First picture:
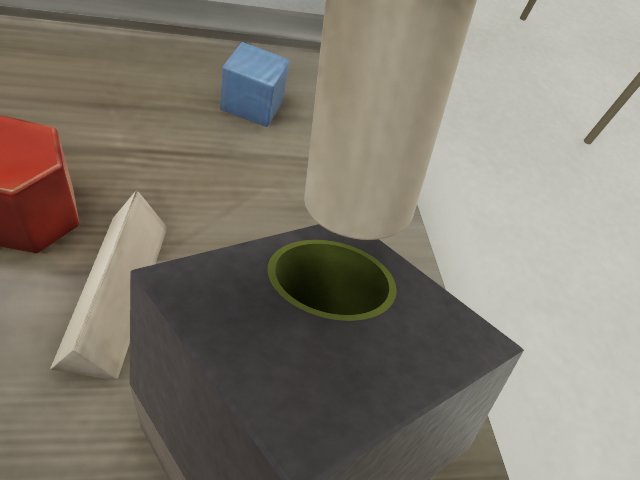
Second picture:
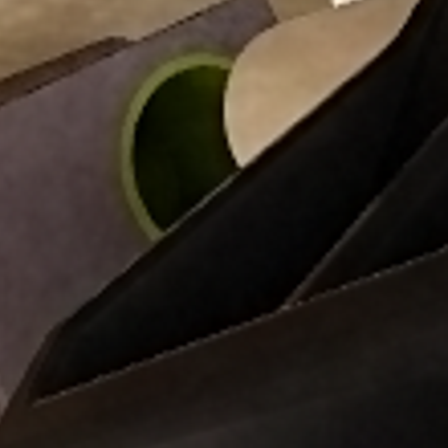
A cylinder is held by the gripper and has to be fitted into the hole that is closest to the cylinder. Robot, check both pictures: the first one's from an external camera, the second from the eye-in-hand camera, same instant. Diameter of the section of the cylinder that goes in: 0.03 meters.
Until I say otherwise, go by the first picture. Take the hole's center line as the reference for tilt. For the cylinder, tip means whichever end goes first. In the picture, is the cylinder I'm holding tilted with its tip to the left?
No
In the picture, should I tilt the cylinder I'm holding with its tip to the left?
Yes
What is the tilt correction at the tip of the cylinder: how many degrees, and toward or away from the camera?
10.9° toward the camera
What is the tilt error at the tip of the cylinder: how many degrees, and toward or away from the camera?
10.9° away from the camera
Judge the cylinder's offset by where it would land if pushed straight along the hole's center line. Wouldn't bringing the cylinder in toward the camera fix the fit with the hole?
Yes
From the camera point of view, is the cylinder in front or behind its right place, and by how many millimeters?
Behind, 3.7 mm
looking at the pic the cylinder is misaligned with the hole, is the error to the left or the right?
to the right
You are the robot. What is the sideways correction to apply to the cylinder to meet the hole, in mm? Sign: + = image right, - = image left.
-1.8 mm
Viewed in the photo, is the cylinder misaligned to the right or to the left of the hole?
Right
